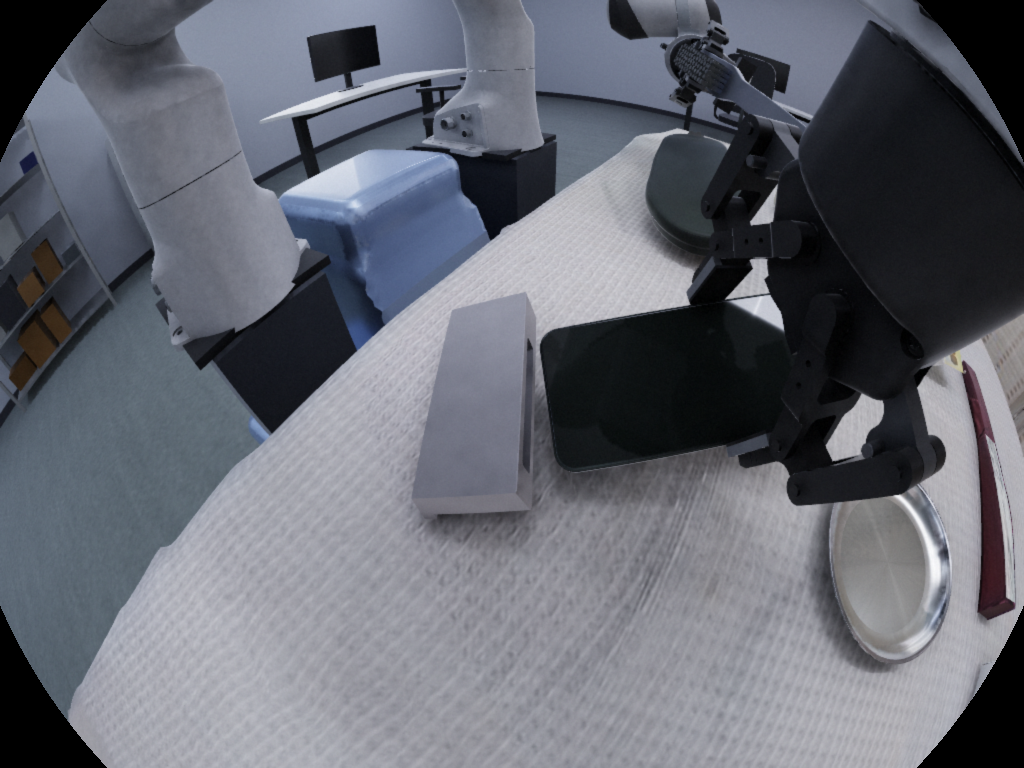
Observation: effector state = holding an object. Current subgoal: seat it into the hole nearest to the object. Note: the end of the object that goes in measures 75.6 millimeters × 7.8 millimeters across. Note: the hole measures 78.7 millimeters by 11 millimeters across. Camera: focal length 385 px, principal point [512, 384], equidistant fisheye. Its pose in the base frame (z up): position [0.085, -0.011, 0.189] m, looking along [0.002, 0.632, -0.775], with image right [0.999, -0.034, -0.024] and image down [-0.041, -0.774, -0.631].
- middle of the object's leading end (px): [547, 401]
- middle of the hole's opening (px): [528, 398]
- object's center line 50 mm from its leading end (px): [644, 384]
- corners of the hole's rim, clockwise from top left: [527, 336], [533, 349], [529, 474], [522, 464]
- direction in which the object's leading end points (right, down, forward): [-0.97, 0.17, 0.18]
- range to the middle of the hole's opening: 19.4 cm
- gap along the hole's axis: 8 mm
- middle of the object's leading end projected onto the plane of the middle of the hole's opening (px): [531, 403]
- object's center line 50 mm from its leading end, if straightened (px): [645, 385]
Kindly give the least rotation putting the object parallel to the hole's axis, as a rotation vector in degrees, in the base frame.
[1, -5, -4]
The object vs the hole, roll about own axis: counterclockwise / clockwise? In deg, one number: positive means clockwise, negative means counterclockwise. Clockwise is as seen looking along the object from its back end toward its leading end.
-22
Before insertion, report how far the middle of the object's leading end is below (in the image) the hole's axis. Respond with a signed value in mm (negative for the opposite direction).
3
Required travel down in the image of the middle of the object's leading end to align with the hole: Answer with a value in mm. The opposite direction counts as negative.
-3
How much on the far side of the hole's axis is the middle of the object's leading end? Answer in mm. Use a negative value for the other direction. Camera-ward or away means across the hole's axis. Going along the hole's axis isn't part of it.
4
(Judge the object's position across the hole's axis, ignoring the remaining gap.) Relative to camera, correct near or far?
Near
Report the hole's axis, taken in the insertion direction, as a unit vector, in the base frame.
[-0.95, 0.09, -0.30]
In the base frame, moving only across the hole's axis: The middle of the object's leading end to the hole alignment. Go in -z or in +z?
+z
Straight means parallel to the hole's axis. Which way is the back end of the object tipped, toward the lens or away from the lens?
Away from the lens
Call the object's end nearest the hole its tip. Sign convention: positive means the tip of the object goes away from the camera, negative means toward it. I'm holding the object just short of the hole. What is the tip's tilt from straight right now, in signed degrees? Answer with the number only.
-6
